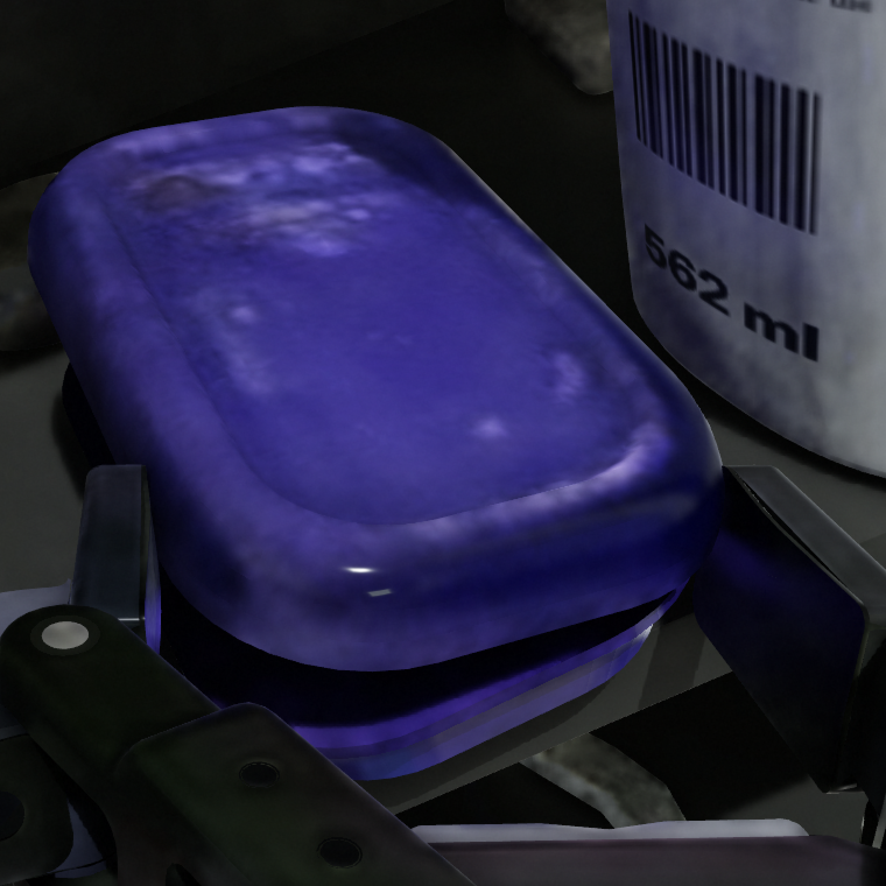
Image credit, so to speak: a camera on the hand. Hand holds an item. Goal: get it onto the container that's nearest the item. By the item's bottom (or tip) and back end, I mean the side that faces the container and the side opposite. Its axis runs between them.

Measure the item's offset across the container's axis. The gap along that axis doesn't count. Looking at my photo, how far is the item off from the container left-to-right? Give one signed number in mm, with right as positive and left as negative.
+3.0 mm
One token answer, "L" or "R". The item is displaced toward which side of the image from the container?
R
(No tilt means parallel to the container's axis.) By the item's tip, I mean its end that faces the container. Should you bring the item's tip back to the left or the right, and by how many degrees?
The right, 16°
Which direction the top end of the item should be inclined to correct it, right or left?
It should be inclined to the left.
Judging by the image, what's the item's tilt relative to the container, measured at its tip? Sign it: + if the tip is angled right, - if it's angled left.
-16°
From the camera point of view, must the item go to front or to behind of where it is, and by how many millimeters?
To behind, 4.1 mm
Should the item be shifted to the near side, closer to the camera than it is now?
No
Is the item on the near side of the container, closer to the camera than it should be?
Yes
